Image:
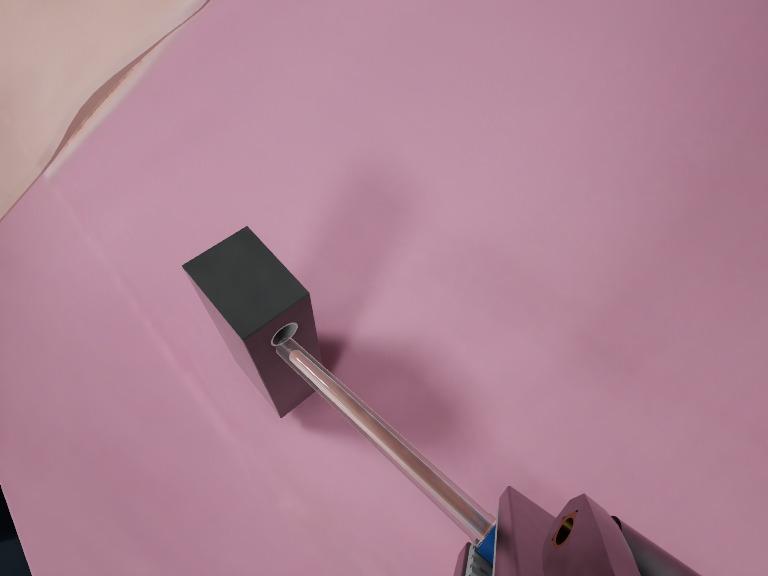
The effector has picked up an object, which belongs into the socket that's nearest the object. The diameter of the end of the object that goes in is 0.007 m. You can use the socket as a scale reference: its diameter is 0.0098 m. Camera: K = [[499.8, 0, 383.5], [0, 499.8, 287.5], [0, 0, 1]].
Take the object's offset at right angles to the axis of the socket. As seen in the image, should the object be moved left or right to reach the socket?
Right
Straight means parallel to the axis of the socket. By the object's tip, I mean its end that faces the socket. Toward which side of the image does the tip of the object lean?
Left
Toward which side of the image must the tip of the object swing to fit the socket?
Right
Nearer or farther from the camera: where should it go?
farther
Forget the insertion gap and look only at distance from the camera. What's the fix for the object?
Move it away from the camera.
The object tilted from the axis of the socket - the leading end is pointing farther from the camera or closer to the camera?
farther
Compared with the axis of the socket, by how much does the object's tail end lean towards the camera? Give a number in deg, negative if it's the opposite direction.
8
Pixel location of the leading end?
(282, 344)
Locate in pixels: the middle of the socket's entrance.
(284, 334)
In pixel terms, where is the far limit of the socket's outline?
(288, 338)
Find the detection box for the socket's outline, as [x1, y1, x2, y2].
[272, 323, 296, 344]
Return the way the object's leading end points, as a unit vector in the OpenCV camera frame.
[-0.72, -0.53, 0.45]
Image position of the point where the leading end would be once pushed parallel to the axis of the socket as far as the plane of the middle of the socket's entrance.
(273, 333)
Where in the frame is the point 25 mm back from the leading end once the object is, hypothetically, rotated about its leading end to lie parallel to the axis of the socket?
(330, 400)
